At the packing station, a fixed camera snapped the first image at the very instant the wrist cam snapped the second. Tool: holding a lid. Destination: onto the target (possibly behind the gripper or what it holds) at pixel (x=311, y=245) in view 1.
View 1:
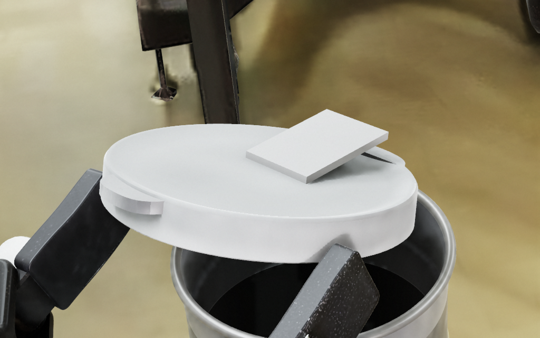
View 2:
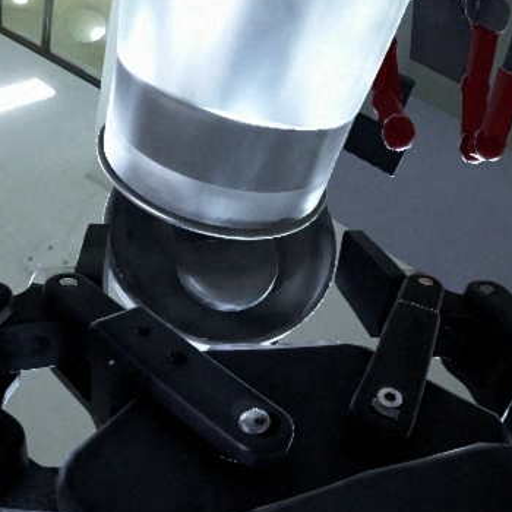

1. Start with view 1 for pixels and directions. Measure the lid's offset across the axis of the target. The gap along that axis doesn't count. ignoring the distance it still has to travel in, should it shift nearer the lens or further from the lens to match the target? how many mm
further from the lens, 5 mm
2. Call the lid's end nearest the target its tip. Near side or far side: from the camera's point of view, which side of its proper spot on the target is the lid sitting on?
Near side
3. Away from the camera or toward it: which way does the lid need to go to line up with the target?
away
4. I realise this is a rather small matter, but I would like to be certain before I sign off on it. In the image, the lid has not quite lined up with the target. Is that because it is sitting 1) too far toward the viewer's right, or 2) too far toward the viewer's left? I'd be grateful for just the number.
2
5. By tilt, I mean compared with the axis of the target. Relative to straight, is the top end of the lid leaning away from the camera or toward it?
It leans 19 degrees away from the camera.
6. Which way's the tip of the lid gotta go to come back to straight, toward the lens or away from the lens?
Away
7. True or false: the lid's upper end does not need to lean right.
true
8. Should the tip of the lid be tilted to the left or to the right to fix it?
The tip should be tilted to the right.
